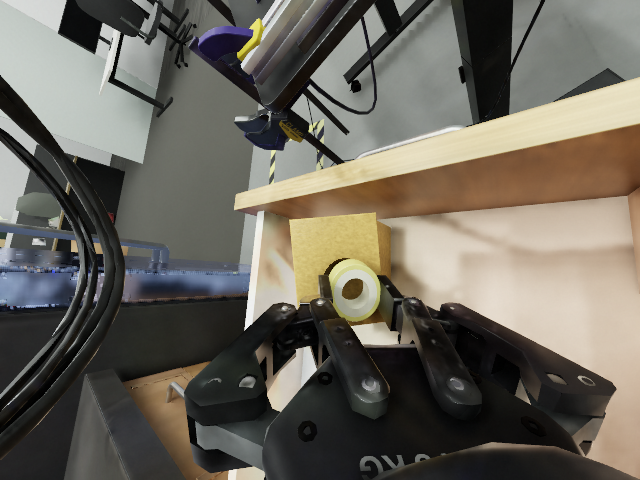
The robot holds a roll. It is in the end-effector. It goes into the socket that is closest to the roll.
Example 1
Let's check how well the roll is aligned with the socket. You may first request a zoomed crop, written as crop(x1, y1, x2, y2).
crop(280, 220, 410, 350)
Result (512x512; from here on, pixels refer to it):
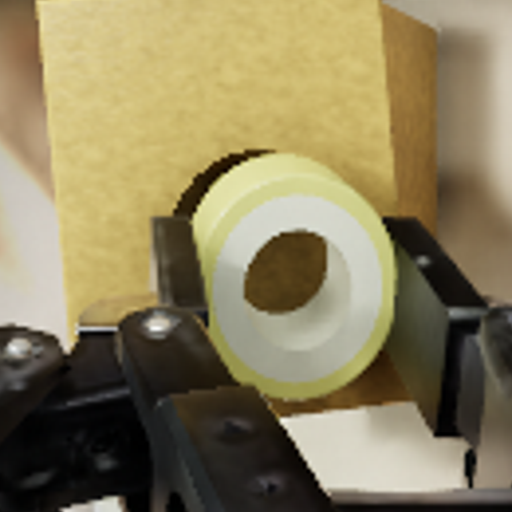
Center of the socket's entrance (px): [261, 262]
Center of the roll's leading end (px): [279, 259]
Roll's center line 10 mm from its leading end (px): [289, 279]
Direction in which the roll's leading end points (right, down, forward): [-0.06, -0.15, 0.99]
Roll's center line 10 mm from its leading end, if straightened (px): [290, 271]
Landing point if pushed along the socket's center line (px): [273, 254]

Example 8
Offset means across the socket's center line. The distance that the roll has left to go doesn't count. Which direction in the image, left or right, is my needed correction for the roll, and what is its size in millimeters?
Left, 2 mm

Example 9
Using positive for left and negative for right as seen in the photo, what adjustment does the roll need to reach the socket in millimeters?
+2 mm

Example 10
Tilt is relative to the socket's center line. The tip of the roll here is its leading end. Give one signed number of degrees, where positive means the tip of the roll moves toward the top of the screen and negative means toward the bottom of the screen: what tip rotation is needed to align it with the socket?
-8

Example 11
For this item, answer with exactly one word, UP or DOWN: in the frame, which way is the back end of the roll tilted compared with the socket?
DOWN

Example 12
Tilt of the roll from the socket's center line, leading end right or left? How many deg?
1° right

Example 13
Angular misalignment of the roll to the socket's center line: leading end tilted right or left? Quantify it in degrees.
1° right

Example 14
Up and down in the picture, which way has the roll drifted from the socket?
Up
